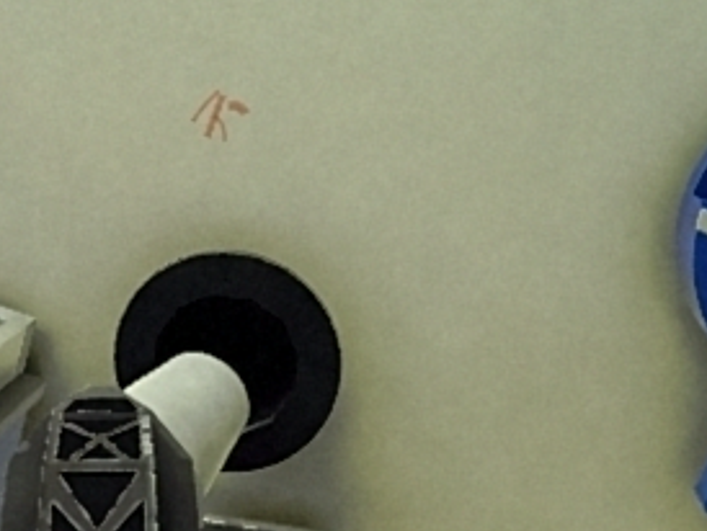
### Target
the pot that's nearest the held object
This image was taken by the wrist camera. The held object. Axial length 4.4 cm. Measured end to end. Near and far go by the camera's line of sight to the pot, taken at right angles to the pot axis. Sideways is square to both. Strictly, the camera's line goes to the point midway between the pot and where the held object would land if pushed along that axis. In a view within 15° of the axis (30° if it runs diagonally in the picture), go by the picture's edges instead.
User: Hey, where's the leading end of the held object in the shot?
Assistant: (205, 395)
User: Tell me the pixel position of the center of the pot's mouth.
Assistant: (224, 365)
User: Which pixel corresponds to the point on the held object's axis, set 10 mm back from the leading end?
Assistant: (182, 420)
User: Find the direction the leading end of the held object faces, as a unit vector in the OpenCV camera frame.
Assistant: [0.47, -0.47, 0.75]
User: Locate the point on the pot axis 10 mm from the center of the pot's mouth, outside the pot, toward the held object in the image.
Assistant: (216, 378)
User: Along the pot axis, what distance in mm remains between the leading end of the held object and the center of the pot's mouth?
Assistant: 15.4 mm
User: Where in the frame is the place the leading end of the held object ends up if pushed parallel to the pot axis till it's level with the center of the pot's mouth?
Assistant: (218, 374)
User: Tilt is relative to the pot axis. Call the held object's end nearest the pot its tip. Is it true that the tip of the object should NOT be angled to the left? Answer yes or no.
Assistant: no
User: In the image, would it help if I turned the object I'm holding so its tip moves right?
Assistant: No
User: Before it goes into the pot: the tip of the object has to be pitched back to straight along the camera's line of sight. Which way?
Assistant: Away from the lens
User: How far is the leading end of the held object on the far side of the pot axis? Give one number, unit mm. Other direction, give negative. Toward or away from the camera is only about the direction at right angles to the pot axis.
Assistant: 2.5
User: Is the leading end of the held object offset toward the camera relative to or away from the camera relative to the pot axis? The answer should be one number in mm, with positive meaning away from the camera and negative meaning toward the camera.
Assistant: 2.5
